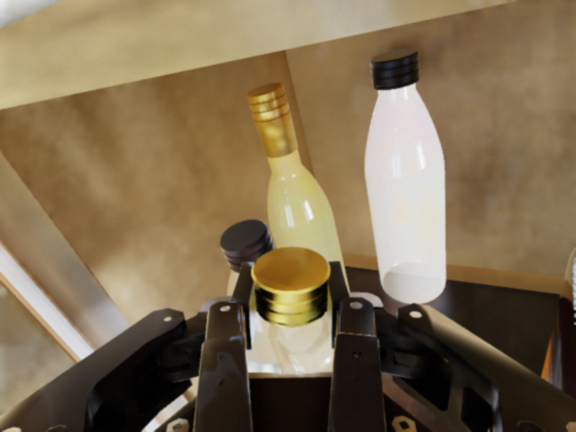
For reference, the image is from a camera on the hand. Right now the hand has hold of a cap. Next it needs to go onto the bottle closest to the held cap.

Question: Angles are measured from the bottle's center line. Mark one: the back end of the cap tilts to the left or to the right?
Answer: right
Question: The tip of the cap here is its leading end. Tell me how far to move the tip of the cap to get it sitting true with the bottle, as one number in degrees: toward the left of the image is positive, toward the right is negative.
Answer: -13°
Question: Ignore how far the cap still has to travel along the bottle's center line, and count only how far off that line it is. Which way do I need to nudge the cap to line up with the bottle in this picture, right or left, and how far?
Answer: Right, 1 mm
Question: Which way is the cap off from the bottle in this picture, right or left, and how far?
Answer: Left, 1 mm
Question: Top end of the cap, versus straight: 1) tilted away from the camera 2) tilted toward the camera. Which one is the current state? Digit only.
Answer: 1
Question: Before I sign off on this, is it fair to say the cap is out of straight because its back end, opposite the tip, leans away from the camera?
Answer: Yes
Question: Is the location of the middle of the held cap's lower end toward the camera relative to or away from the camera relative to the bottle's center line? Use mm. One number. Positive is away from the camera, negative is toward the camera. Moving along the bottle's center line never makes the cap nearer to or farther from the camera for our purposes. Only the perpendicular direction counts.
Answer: +10
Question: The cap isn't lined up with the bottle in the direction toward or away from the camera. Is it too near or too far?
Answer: Too far
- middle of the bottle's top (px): [302, 325]
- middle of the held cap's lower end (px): [292, 299]
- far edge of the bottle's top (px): [294, 300]
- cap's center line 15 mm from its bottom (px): [290, 273]
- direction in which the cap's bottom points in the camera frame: [0.04, 0.89, 0.46]
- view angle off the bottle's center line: 41°
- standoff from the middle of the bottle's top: 7 mm
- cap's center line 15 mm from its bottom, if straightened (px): [283, 276]
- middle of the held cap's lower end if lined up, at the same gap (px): [299, 315]
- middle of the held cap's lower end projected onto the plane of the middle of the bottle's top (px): [295, 310]
